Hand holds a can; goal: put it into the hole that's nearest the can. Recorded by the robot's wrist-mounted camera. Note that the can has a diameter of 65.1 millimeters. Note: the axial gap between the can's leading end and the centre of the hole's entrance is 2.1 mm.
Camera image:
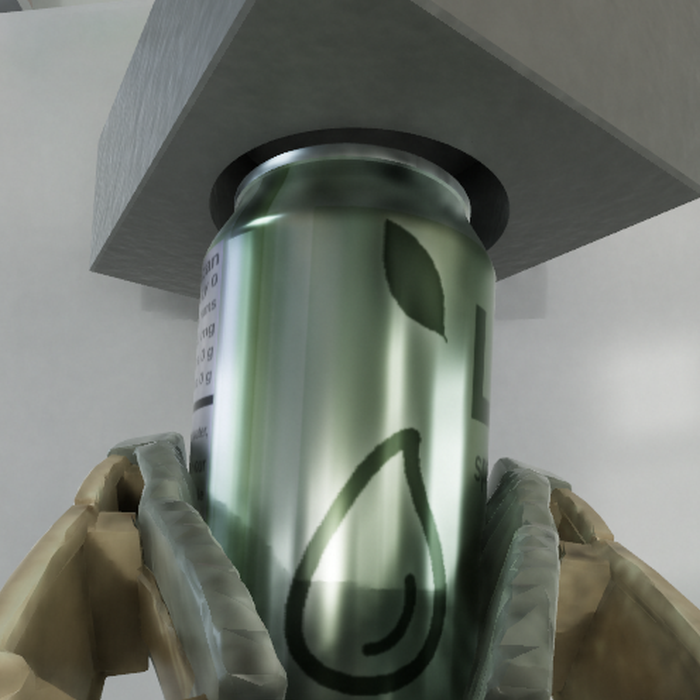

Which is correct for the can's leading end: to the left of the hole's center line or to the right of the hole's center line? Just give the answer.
Left
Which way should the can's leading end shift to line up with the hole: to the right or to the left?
Right
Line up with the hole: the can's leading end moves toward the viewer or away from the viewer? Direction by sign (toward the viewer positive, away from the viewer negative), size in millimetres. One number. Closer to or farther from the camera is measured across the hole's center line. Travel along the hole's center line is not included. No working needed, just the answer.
-8
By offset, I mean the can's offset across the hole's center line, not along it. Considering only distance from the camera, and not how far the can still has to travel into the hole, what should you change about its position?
Move it farther from the camera
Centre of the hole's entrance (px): (357, 225)
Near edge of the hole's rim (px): (363, 127)
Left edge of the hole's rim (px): (212, 220)
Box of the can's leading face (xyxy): [235, 141, 470, 266]
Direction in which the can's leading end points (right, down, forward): [0.05, -1.00, 0.05]
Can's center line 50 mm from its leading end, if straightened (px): (340, 432)
